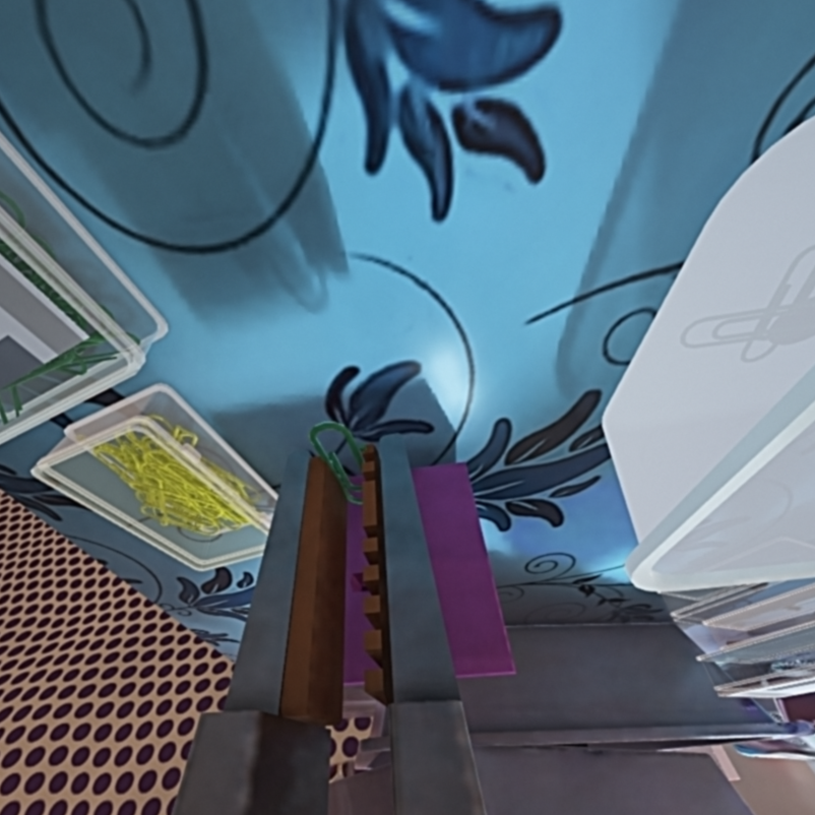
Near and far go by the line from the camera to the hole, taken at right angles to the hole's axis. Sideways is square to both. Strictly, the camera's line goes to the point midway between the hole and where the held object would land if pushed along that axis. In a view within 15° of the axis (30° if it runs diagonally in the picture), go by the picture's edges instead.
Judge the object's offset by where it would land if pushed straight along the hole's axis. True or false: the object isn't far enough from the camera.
False
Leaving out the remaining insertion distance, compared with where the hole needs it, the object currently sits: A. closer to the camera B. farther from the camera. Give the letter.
B
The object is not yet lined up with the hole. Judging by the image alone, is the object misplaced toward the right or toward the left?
Toward the right
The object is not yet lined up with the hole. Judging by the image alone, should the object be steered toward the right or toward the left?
Toward the left
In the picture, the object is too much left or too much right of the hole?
Too much right
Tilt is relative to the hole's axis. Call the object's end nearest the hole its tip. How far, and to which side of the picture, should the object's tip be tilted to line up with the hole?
3.4° to the left
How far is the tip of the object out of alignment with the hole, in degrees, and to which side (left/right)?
3.4 degrees, right
